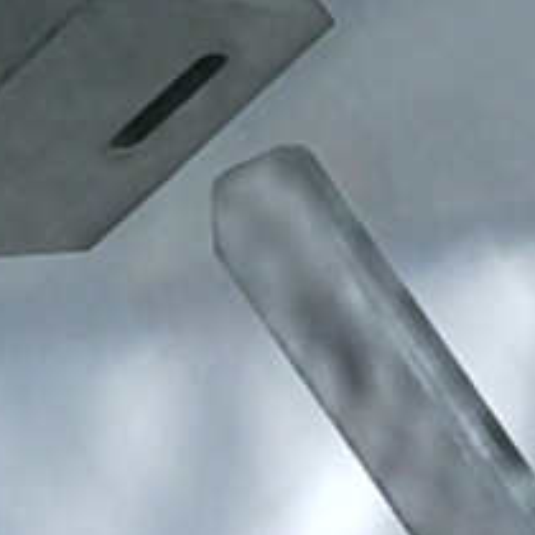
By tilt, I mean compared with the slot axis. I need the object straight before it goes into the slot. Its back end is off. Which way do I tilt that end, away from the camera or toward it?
Toward the camera.

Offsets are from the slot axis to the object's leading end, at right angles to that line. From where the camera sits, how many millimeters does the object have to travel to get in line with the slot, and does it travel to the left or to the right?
1.9 mm, to the left

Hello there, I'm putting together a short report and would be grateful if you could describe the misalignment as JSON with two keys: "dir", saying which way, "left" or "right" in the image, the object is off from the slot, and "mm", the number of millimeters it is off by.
{"dir": "right", "mm": 1.9}

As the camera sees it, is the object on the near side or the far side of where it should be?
the far side

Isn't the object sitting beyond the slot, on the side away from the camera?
Yes

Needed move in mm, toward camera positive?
1.7 mm
